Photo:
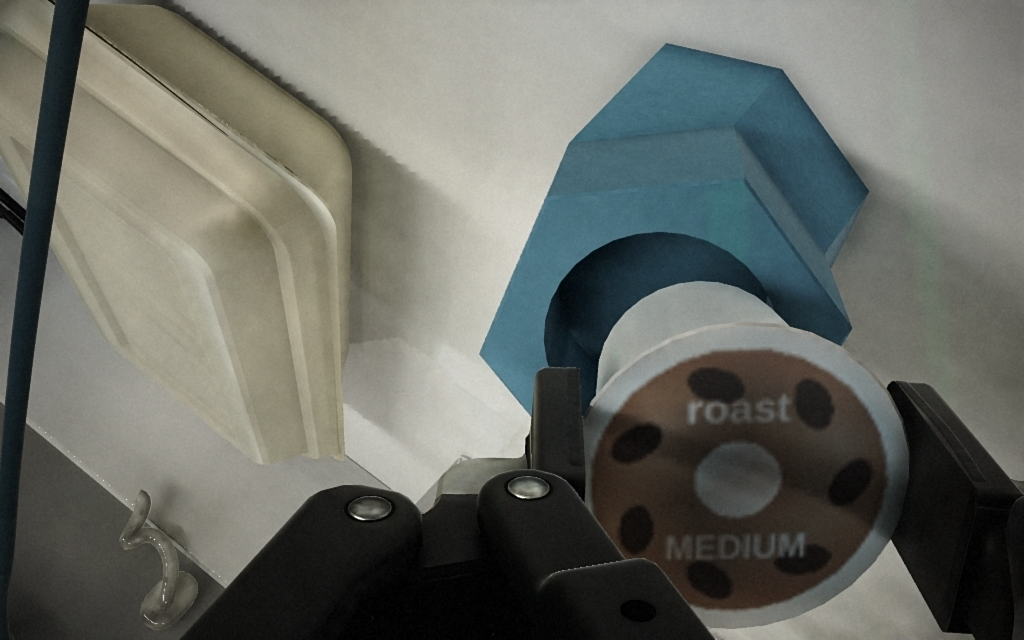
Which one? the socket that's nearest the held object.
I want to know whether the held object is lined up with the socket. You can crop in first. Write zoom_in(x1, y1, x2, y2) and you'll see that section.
zoom_in(390, 0, 990, 600)
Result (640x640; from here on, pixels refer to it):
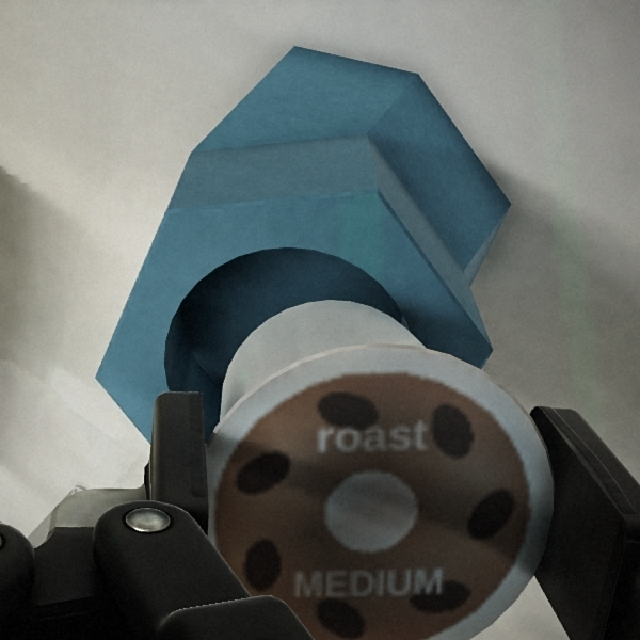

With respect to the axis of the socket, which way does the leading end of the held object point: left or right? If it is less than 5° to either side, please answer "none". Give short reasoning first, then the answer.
Leading end at (325, 396)
30 mm back along its center line: (353, 472)
If it were straight, that would be at (327, 483)
The difference has a component of 25.7 px right
At about 6.68 px/mm, that's 25.7 / 6.68 = 3.8 mm
Its back end leans asin(3.8 / 30) = 7° that way, so its leading end points left
Answer: Left

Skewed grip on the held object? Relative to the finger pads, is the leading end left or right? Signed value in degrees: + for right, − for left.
0

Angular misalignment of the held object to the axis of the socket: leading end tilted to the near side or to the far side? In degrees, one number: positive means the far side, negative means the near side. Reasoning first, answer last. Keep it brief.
Leading end at (325, 396)
30 mm back along its center line: (353, 472)
If it were straight, that would be at (327, 483)
The difference has a component of 10.8 px to the near side
At about 5.7 px/mm, that's 10.8 / 5.7 = 1.9 mm
Its back end leans asin(1.9 / 30) = 4° that way, so its leading end points to the far side
Answer: 4

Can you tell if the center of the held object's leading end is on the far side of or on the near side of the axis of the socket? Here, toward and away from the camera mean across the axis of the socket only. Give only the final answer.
Far side

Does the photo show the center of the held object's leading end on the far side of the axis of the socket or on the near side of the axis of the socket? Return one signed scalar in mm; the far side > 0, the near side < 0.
4.2

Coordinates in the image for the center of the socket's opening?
(287, 365)

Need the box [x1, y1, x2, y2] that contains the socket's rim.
[163, 247, 414, 474]

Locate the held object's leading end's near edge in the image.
(326, 297)

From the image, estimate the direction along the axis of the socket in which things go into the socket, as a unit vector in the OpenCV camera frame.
[0.15, -0.40, 0.91]

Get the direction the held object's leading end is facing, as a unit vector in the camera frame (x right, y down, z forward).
[0.02, -0.34, 0.94]

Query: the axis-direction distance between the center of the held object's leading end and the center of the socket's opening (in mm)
3.8 mm

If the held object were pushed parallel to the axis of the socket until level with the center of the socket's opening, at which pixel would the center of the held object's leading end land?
(325, 387)

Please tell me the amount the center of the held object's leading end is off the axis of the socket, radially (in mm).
8.0 mm
